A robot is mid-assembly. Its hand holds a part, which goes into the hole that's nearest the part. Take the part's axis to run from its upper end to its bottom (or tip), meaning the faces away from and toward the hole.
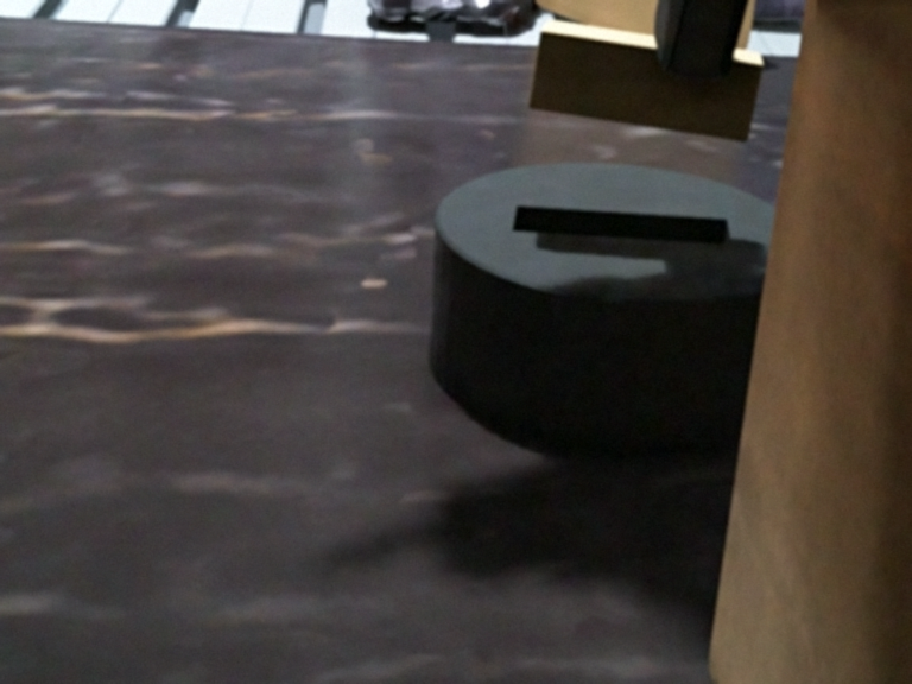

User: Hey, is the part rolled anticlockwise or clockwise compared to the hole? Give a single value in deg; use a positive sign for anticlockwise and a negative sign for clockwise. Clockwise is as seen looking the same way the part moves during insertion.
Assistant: -3
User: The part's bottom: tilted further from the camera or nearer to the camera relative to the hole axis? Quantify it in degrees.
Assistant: nearer, 6°
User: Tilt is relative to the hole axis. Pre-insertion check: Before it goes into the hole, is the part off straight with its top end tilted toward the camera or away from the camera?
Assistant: Its top end is tilted 6° away from the camera.
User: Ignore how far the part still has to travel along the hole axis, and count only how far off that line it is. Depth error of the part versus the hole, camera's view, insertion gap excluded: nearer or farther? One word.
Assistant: nearer
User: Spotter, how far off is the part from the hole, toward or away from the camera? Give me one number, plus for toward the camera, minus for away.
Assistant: +4 mm
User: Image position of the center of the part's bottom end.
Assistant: [638, 118]
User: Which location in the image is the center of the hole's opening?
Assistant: [621, 224]
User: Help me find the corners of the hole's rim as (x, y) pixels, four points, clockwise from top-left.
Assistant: [512, 205], [727, 218], [735, 245], [511, 231]
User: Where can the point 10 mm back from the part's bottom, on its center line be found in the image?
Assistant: [647, 66]
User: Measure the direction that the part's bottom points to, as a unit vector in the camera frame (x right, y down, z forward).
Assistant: [-0.14, 0.93, 0.34]
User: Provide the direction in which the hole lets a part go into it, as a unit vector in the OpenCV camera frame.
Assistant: [-0.06, 0.90, 0.43]
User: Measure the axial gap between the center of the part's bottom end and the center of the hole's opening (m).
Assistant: 0.023 m
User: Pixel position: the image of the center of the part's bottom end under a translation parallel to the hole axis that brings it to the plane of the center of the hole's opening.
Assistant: [626, 232]
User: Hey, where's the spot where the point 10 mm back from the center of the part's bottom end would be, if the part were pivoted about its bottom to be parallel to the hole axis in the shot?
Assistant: [643, 67]
